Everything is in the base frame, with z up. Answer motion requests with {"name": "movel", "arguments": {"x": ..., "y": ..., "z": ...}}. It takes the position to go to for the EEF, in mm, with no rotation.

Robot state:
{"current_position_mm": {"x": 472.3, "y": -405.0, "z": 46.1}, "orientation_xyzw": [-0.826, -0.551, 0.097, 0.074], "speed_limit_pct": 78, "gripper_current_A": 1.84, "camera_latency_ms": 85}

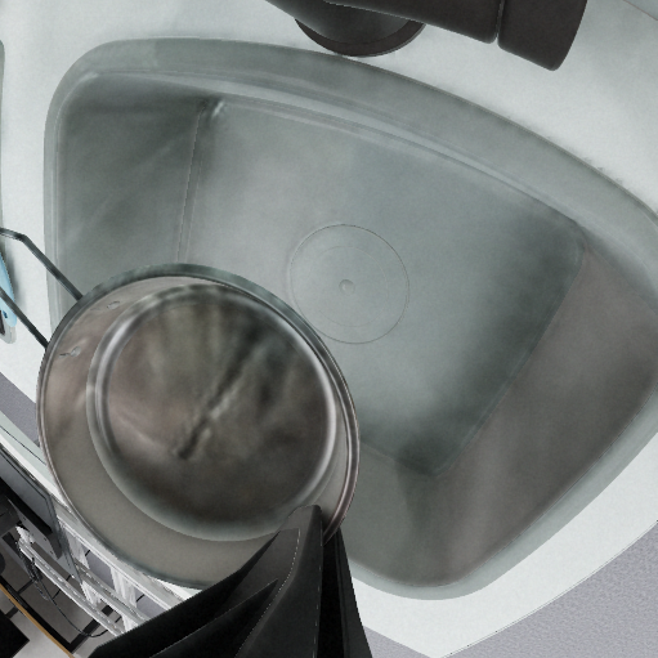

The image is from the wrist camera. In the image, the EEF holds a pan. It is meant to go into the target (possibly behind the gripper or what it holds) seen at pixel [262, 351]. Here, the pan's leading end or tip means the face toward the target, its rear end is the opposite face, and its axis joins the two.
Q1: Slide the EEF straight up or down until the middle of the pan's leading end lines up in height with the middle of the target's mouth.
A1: {"name": "movel", "arguments": {"x": 472.3, "y": -405.0, "z": 27.5}}
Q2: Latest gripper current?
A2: 1.84 A
